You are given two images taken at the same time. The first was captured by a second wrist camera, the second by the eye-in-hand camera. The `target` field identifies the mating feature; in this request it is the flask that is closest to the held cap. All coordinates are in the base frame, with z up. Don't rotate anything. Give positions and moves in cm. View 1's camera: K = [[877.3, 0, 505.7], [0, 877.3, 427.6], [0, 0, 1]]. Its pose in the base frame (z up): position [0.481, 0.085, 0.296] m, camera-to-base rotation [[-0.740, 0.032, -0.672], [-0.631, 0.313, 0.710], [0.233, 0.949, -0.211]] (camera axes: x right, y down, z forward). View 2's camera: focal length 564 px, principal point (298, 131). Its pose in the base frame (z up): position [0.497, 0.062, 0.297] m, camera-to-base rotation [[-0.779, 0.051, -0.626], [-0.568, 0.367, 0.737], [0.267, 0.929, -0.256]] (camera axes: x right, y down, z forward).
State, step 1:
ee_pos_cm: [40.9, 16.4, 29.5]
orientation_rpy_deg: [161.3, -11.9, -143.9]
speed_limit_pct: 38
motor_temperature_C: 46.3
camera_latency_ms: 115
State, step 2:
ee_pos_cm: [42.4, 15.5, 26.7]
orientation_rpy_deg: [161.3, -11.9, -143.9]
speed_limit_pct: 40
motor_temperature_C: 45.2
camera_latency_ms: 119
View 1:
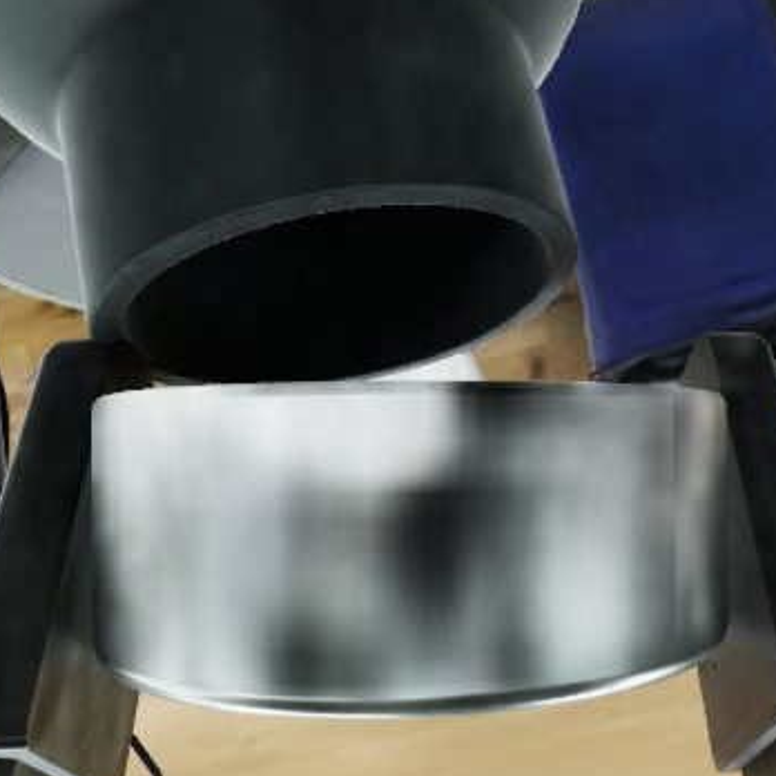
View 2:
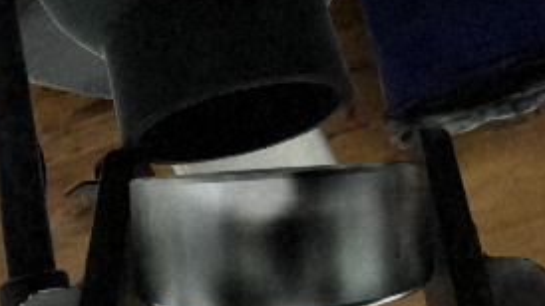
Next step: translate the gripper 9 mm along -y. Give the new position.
[42.4, 14.6, 26.7]
